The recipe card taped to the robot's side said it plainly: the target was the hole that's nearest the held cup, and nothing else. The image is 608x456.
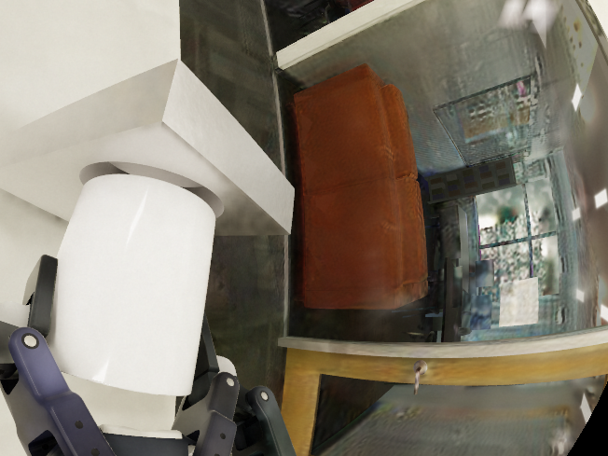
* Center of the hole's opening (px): (150, 197)
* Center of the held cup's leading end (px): (148, 208)
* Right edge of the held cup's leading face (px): (213, 224)
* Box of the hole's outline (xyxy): [79, 161, 223, 222]
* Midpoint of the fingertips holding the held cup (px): (120, 284)
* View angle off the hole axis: 71 degrees
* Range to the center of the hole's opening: 16.7 cm
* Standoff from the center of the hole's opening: 4.9 mm
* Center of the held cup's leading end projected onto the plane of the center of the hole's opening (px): (150, 199)
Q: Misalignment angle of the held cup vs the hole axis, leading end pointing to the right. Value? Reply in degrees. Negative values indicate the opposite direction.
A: 0
